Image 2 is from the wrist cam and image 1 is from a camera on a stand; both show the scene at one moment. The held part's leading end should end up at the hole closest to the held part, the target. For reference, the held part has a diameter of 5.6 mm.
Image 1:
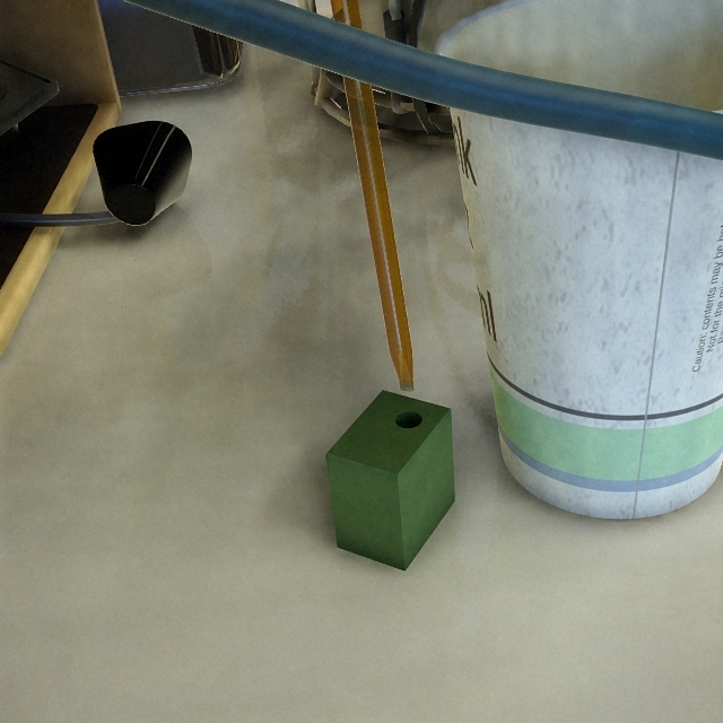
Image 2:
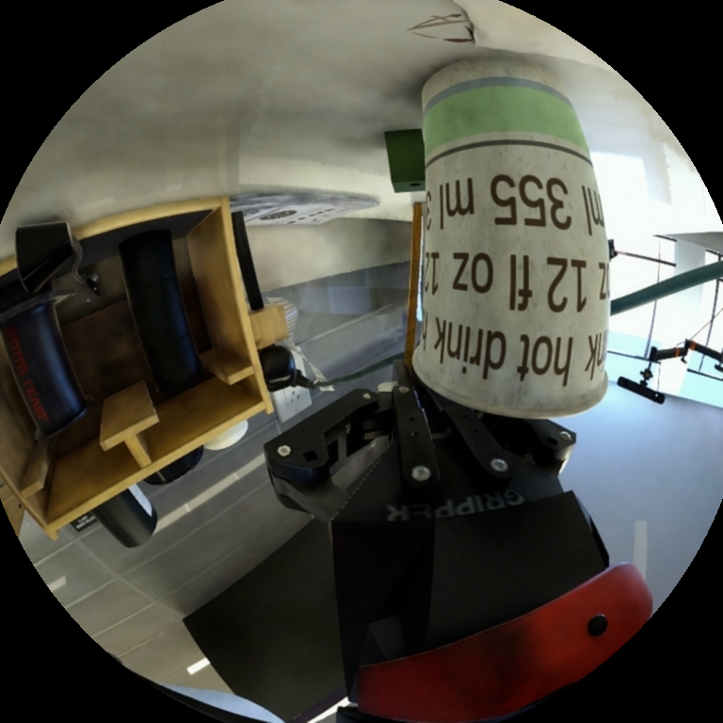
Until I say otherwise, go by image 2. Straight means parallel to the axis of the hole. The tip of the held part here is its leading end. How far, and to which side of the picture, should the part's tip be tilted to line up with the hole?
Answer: 7° to the left
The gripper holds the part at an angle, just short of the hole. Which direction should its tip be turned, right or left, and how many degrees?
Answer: Left, 7 degrees
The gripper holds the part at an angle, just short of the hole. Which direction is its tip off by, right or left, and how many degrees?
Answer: Right, 7 degrees
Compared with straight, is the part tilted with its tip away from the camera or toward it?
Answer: It's tilted with its tip away from the camera.
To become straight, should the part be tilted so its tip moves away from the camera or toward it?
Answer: It should be tilted so its tip moves toward the camera.
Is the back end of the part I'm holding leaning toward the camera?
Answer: Yes.
